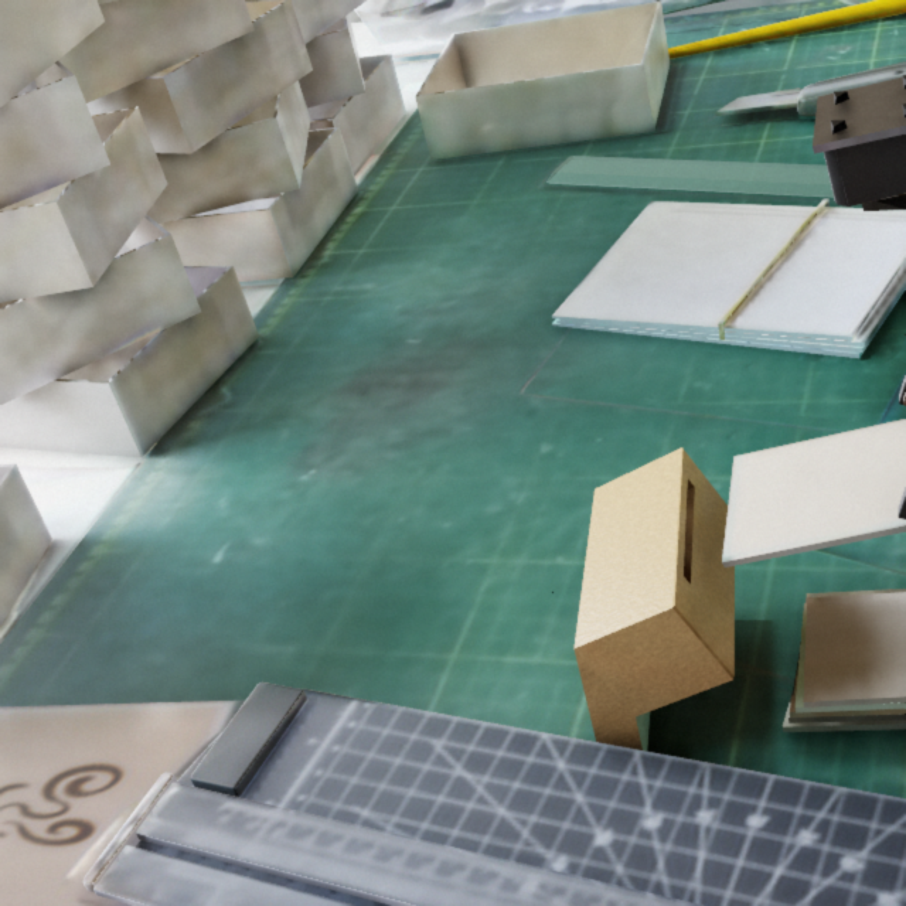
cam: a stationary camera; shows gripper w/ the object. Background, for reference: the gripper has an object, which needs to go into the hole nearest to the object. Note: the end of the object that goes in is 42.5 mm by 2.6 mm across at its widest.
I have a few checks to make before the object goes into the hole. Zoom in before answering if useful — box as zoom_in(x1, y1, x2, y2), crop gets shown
zoom_in(596, 320, 906, 630)
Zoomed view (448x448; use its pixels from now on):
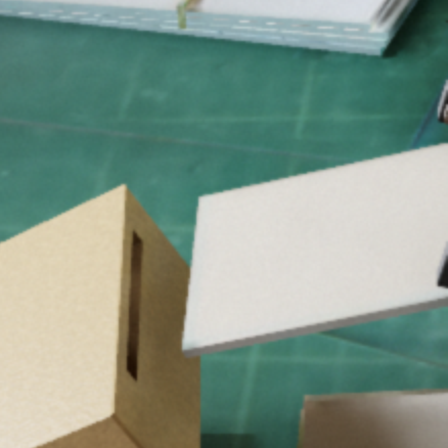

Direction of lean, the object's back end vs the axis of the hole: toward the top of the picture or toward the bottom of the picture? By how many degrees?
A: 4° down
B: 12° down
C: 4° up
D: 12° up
B

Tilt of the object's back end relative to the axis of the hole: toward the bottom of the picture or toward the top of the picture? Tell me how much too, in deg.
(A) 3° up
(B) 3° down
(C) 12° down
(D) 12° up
C

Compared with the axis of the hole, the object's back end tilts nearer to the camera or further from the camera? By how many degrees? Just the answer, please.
further, 2°

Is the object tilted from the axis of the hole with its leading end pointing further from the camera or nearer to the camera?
nearer

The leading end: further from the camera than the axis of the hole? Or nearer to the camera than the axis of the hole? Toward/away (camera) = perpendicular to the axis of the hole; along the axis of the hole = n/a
further

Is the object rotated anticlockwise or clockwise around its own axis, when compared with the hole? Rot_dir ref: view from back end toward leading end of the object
anticlockwise

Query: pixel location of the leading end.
(189, 275)

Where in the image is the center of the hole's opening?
(134, 302)

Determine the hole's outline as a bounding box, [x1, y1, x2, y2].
[125, 228, 142, 382]

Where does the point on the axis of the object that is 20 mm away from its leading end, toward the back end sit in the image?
(286, 255)

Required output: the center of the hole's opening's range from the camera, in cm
42.0 cm

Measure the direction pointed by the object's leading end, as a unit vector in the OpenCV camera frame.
[-0.86, 0.22, 0.46]

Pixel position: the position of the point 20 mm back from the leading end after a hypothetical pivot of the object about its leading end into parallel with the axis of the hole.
(278, 236)

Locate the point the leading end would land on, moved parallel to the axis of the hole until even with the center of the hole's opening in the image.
(142, 296)
